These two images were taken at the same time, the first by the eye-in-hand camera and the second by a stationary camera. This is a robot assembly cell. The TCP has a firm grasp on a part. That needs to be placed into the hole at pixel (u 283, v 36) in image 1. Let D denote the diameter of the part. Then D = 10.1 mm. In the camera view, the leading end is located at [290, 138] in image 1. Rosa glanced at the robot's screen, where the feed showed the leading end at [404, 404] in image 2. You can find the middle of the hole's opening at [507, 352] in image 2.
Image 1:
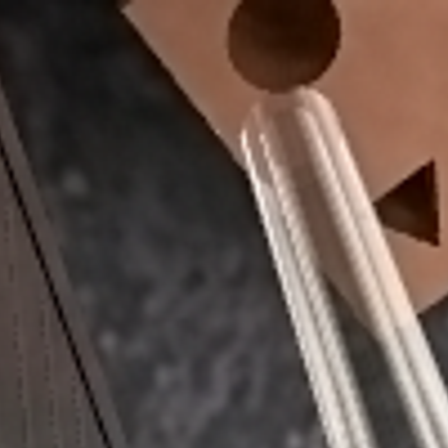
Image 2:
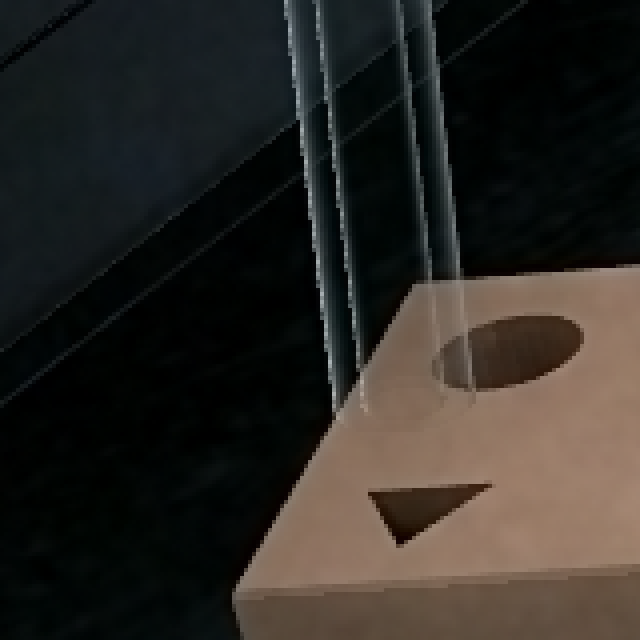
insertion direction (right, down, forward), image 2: [0.22, 0.88, 0.43]
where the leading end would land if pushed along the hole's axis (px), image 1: [290, 134]
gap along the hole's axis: 0.8 mm
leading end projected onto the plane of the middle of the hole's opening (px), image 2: [407, 414]
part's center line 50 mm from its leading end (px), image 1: [345, 294]
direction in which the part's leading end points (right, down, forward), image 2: [0.10, 0.92, 0.39]

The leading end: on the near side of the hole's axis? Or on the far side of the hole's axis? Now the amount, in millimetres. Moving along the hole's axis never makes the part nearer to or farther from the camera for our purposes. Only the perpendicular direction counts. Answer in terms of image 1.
far side, 10.0 mm
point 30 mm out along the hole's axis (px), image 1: [302, 161]

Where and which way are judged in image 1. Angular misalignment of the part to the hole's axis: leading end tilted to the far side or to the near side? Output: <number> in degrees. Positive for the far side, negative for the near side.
7
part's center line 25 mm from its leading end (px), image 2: [367, 81]

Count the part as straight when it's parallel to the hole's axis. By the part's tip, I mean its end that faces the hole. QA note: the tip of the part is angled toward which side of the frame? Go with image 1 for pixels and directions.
Left

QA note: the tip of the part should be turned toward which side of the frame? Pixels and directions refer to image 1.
Right

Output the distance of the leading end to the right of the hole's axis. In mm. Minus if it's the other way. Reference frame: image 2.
-8.1
